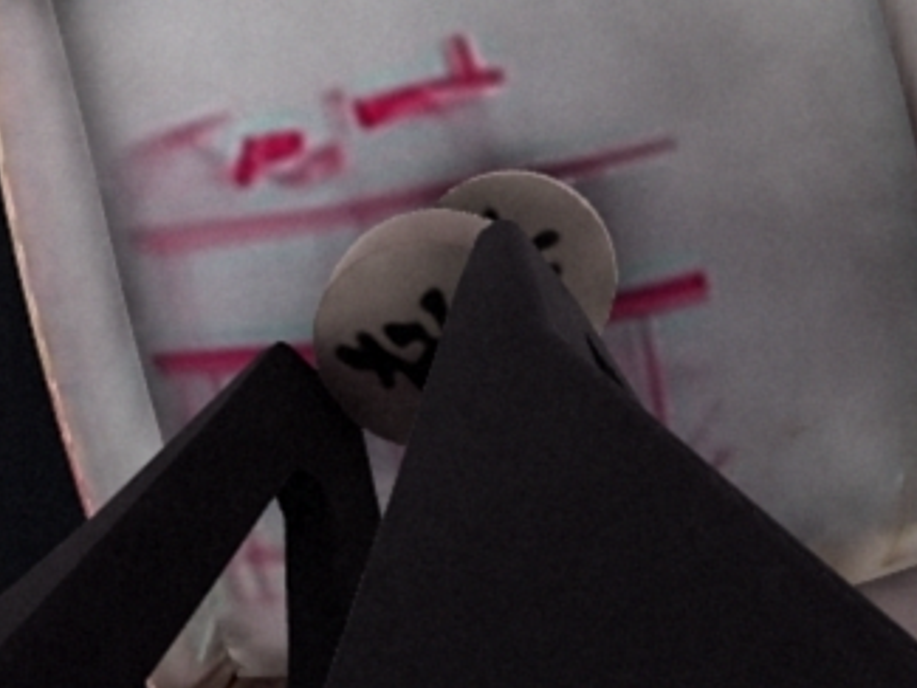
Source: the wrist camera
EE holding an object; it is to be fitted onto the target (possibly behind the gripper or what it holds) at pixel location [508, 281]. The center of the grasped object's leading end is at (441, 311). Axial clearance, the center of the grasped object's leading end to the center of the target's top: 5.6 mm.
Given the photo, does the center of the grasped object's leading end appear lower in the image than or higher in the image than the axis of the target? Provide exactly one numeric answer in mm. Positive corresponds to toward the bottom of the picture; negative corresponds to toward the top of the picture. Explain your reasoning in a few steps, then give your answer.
Leading end at (441, 311), target at (508, 281)
Gap along the axis ≈ 5.6 mm
Pushed straight on, it lands at (448, 303)
Its miss has a component of 24.0 px toward the bottom of the picture
Scale that way ≈ 8.02 px/mm
Offset = 24.0 / 8.02 = 3.0 mm
Answer: 3.0

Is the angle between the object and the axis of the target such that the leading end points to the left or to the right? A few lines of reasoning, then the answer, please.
Leading end at (441, 311)
10 mm back along its center line: (431, 354)
If it were straight, that would be at (425, 328)
The difference has a component of 5.2 px to the right
At about 9.26 px/mm, that's 5.2 / 9.26 = 0.6 mm
Its rear end leans asin(0.6 / 10) = 3° that way, so its leading end points to the left
Answer: left

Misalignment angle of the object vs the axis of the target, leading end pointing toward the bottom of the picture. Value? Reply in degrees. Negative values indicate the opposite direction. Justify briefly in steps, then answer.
Leading end at (441, 311)
10 mm back along its center line: (431, 354)
If it were straight, that would be at (425, 328)
The difference has a component of 26.2 px toward the bottom of the picture
At about 9.11 px/mm, that's 26.2 / 9.11 = 2.9 mm
Its rear end leans asin(2.9 / 10) = 17° that way, so its leading end points toward the top of the picture
Answer: -17

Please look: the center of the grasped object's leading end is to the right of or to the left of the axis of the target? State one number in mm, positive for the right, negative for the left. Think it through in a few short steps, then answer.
Leading end at (441, 311), target at (508, 281)
Gap along the axis ≈ 5.6 mm
Pushed straight on, it lands at (448, 303)
Its miss has a component of 59.0 px to the left
Scale that way ≈ 8.09 px/mm
Offset = 59.0 / 8.09 = 7.3 mm
Answer: -7.3

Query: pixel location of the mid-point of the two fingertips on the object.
(414, 326)

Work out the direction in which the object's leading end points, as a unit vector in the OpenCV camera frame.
[0.18, -0.27, 0.95]

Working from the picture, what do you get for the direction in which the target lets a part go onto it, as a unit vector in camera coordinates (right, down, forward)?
[0.24, 0.01, 0.97]

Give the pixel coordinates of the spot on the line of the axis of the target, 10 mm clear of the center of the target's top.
(500, 294)
